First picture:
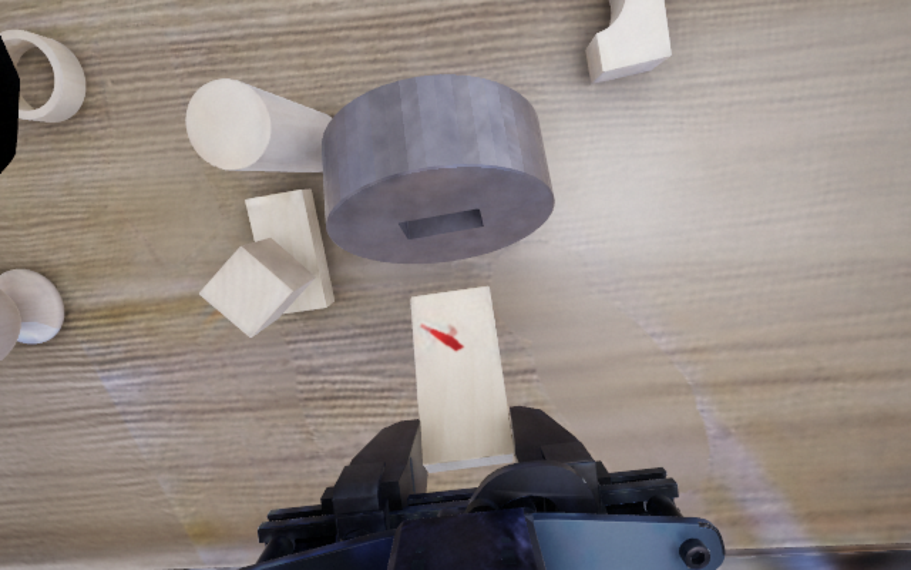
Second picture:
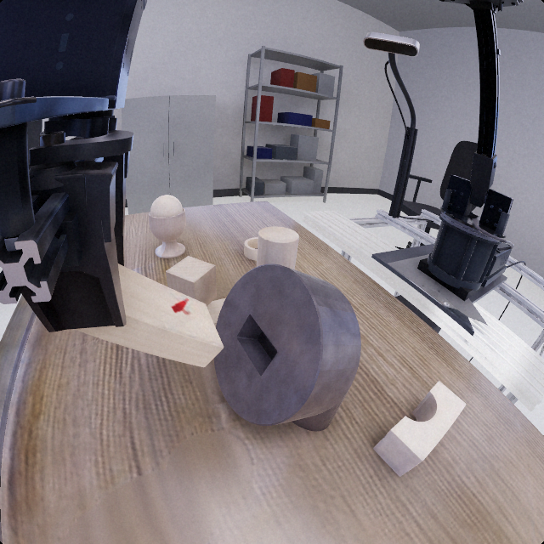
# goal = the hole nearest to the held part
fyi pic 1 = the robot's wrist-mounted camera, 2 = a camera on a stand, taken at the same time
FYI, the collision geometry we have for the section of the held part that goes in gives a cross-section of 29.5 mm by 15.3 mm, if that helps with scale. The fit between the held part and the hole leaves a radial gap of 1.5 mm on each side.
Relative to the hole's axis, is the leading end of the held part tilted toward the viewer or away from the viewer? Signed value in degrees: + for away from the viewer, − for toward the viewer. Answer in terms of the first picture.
12

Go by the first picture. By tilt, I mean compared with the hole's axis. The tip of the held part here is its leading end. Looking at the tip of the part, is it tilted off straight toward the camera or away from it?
Away

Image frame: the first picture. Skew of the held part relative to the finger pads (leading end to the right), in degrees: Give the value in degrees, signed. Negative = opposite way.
-1

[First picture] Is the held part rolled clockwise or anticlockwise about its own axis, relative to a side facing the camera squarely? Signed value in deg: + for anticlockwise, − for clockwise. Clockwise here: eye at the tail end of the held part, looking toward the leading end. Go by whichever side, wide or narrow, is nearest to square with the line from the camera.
2

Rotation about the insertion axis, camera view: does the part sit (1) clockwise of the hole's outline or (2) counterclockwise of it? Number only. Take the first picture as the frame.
1

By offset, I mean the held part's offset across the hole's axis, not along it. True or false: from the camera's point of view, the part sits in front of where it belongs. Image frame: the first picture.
True

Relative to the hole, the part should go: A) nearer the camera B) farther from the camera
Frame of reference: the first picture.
B
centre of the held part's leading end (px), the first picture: (451, 299)
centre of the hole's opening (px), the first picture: (442, 224)
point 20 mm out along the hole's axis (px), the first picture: (448, 271)
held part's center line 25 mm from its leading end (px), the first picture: (458, 361)
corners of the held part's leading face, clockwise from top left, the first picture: (409, 295), (489, 284), (490, 303), (415, 313)
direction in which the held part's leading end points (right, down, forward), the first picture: [-0.11, -0.87, 0.49]
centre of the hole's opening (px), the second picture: (255, 343)
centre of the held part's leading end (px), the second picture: (205, 334)
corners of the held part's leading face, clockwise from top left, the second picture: (206, 303), (225, 347), (205, 368), (189, 323)
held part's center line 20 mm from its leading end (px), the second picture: (170, 322)
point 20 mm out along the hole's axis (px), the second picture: (224, 341)
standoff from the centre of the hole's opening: 32.5 mm
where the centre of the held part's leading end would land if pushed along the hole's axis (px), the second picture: (257, 339)
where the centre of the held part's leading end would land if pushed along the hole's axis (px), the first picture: (441, 221)

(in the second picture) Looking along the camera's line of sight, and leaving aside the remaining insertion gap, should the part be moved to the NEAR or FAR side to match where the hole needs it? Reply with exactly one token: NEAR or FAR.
FAR

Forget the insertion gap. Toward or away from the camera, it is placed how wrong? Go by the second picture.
Too much toward the camera
